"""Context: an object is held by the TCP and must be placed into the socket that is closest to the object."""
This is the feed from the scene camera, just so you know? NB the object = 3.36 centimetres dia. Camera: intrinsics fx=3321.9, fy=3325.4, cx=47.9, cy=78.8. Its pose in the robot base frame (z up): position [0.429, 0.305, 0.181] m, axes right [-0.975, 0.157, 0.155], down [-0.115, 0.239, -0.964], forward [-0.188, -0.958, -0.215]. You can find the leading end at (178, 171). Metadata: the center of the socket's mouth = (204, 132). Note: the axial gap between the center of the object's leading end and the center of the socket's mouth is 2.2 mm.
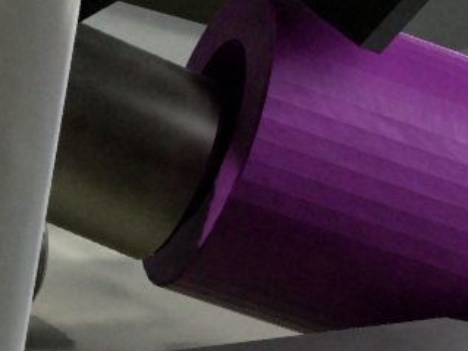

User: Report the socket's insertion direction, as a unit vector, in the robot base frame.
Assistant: [-0.98, 0.00, -0.21]
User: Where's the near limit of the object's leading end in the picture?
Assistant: (207, 182)
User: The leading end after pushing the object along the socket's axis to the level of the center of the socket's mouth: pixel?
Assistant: (190, 175)
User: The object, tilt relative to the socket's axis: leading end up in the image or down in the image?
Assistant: down
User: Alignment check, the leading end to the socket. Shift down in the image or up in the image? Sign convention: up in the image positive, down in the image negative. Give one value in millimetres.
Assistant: 7.8
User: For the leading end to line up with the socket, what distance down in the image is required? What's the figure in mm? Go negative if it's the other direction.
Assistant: -7.8
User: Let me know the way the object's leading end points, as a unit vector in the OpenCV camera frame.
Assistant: [0.89, 0.38, 0.26]
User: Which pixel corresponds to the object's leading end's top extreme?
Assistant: (216, 81)
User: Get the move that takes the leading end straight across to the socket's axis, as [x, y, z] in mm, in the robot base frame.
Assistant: [-1.6, -1.8, 7.4]
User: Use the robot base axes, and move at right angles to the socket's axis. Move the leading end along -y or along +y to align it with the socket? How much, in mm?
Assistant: -y, 1.8 mm
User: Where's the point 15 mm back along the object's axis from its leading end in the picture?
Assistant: (101, 138)
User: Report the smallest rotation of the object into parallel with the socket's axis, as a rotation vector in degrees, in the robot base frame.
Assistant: [0, 4, -1]
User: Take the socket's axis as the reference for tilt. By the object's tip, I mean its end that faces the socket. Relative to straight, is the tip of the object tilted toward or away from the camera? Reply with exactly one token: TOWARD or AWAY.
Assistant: AWAY
